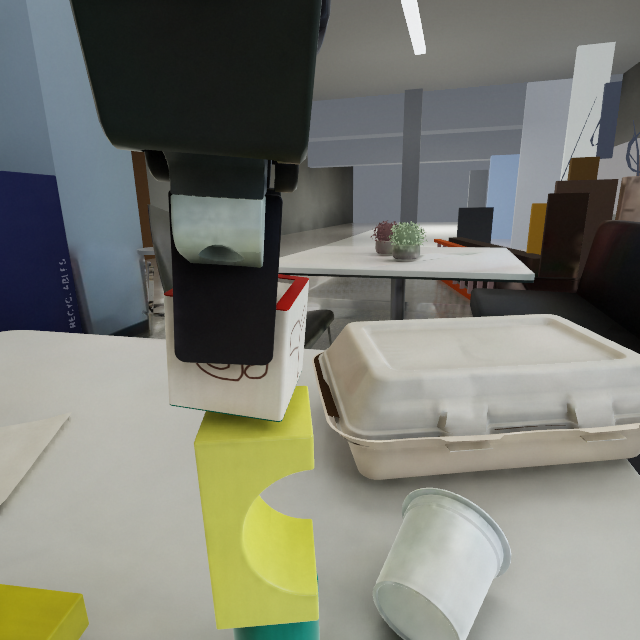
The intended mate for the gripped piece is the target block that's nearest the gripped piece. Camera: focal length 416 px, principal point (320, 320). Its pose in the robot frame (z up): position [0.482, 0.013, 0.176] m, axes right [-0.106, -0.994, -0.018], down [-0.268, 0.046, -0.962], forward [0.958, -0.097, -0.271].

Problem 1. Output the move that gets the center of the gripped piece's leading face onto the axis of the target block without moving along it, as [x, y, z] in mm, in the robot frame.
[-5.4, -4.3, 0.0]
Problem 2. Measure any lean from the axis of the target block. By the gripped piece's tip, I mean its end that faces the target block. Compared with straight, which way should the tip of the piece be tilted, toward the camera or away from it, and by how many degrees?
Toward the camera, 6°
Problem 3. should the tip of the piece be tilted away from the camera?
no
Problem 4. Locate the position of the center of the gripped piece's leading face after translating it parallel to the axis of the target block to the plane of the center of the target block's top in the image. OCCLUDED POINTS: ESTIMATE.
(243, 401)
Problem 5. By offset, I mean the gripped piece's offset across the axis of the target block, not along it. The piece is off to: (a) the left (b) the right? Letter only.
a
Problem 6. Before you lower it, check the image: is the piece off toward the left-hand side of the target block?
Yes
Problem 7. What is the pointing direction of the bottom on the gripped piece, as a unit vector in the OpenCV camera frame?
[-0.08, 0.93, 0.35]
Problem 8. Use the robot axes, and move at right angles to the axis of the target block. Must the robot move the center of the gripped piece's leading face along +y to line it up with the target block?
no
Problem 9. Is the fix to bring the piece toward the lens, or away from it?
Toward the lens, 6 mm.
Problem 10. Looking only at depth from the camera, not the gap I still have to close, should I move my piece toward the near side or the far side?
Toward the near side.
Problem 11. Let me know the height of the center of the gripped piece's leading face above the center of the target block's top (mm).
5
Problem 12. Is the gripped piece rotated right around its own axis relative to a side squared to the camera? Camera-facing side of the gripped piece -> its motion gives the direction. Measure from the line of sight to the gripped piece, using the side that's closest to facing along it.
no
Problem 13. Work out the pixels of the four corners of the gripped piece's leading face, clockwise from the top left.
(211, 356), (302, 369), (281, 423), (167, 405)
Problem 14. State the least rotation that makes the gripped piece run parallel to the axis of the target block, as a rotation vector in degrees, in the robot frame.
[-5, 5, 0]
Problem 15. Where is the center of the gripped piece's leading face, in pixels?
(242, 385)
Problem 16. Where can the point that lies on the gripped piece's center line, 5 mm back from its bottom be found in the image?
(242, 369)
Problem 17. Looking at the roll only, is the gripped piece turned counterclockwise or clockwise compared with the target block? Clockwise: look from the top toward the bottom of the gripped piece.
clockwise
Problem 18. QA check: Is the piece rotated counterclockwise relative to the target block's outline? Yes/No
No
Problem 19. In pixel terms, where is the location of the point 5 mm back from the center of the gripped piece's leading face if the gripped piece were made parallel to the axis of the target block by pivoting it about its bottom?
(241, 369)
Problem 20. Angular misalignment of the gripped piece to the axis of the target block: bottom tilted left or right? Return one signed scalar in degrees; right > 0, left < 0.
-5
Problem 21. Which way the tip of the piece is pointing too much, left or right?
It points too much to the left.
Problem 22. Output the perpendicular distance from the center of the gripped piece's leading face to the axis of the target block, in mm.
7
